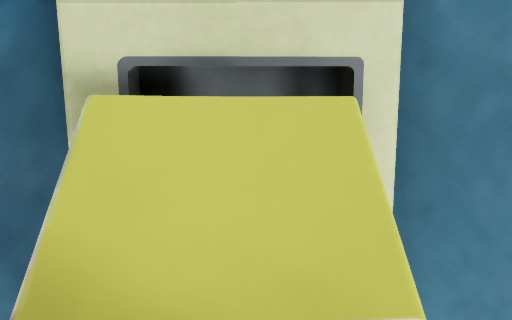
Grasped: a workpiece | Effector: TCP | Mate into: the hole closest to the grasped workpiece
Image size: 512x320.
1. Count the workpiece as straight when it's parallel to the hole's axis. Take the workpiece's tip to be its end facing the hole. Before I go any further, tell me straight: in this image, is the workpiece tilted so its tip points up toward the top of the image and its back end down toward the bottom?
Yes
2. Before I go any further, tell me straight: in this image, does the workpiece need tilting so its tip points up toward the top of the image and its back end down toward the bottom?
No
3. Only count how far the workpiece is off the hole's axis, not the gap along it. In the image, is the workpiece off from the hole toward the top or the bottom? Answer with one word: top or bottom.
top
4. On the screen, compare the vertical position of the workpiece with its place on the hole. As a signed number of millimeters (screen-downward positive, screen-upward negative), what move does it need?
+1 mm
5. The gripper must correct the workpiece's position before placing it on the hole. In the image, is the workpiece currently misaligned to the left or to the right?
To the left
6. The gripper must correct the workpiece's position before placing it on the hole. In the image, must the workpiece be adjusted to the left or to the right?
To the right
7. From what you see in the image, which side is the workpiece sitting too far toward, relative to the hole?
The left
